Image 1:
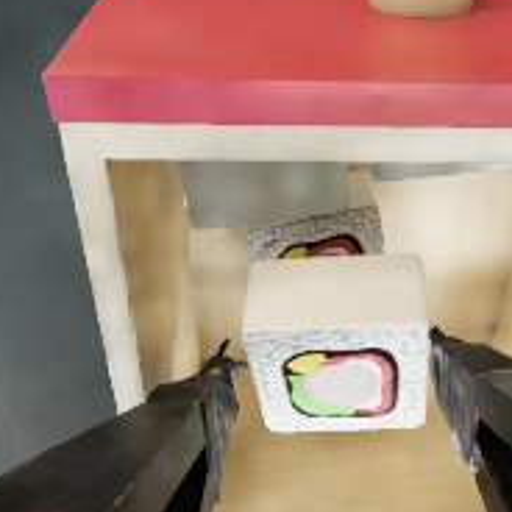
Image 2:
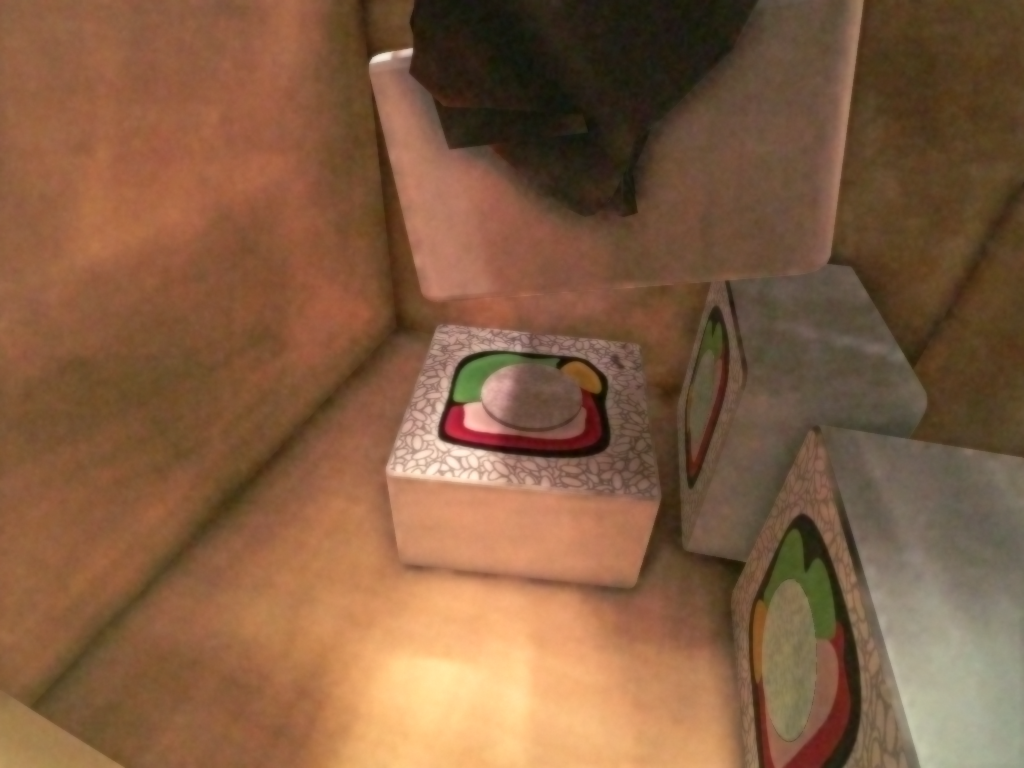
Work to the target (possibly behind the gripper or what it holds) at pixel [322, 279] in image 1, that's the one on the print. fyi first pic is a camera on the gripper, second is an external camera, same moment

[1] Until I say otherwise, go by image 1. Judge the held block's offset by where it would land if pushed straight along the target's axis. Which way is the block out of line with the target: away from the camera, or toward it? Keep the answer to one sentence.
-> It is out of line toward the camera.
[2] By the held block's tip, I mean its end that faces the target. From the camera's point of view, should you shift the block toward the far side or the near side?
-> The far side
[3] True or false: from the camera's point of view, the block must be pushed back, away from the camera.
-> True
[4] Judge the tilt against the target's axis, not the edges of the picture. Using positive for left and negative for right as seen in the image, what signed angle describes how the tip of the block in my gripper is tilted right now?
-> -7.4°
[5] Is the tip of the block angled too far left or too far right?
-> Too far right
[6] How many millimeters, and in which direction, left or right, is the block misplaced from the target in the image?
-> 3.3 mm, right
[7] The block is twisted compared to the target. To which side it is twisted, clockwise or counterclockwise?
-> Clockwise
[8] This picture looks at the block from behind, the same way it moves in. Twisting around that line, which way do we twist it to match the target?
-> Counterclockwise.
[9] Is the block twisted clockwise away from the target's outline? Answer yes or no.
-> Yes
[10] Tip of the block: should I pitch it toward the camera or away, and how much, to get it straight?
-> Away, 12.3°
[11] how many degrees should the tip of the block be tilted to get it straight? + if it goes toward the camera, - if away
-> -12.3°
